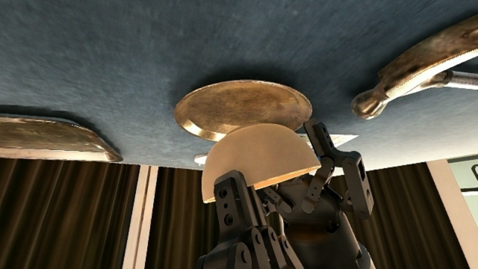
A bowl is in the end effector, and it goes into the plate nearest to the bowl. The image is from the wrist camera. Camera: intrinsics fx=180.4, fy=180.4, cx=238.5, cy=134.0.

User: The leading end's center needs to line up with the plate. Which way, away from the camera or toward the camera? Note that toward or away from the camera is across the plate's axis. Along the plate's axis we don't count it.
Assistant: Toward
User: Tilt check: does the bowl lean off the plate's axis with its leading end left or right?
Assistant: Left
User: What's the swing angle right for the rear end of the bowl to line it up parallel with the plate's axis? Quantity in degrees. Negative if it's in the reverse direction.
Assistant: -15
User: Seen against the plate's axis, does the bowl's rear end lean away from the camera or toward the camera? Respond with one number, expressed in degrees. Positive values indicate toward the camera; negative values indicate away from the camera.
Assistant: -2
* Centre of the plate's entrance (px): (243, 122)
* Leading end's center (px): (245, 133)
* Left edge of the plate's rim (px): (181, 124)
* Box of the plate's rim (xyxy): [178, 83, 308, 142]
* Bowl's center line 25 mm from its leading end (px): (252, 154)
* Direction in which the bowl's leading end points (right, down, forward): [-0.28, -0.90, 0.33]
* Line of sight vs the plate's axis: 64°
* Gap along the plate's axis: 9.3 mm
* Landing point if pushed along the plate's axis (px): (245, 125)
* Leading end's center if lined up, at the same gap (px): (243, 130)
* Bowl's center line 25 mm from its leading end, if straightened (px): (246, 155)
